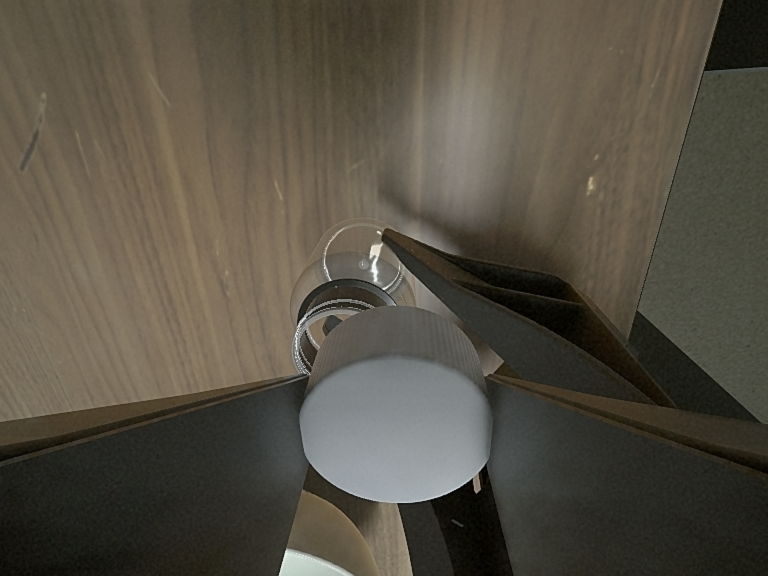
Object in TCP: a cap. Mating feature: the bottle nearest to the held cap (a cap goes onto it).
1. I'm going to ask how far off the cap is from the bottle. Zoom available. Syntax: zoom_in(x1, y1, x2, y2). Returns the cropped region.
zoom_in(250, 120, 610, 480)
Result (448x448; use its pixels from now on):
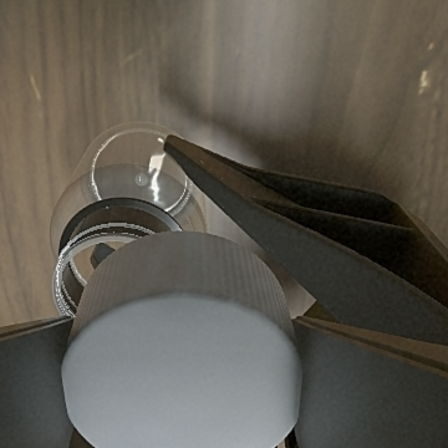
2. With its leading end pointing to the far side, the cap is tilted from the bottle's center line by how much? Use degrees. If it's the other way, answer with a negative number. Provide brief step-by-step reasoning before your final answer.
If it were straight, the cap would be seen about 38° from end-on
It's seen about 38° from end-on
Its rear end leans 38 - 38 = 0°
Answer: 0
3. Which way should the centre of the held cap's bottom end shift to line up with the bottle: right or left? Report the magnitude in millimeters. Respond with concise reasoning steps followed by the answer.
Leading end at (187, 321), bottle at (117, 294)
Gap along the axis ≈ 29.1 mm
Pushed straight on, it lands at (186, 242)
Its miss has a component of 62.9 px right
Scale that way ≈ 4.19 px/mm
Offset = 62.9 / 4.19 = 15.0 mm
Answer: left, 15.0 mm
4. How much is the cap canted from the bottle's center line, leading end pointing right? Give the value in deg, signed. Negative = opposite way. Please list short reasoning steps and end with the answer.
Leading end at (187, 321)
10 mm back along its center line: (187, 360)
If it were straight, that would be at (187, 360)
The difference has a component of 0.2 px left
At about 6.14 px/mm, that's 0.2 / 6.14 = 0.0 mm
Its rear end leans asin(0.0 / 10) = 0° that way
Answer: 0
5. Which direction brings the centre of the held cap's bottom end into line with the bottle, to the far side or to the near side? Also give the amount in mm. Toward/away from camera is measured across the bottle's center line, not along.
far side, 16.5 mm
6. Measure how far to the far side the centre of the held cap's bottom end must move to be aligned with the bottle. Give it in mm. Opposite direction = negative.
16.5
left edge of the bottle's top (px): (50, 287)
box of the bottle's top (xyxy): [51, 235, 184, 347]
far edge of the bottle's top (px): (113, 346)
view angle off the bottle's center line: 36 deg
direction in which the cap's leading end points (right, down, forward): [0.03, -0.44, 0.90]
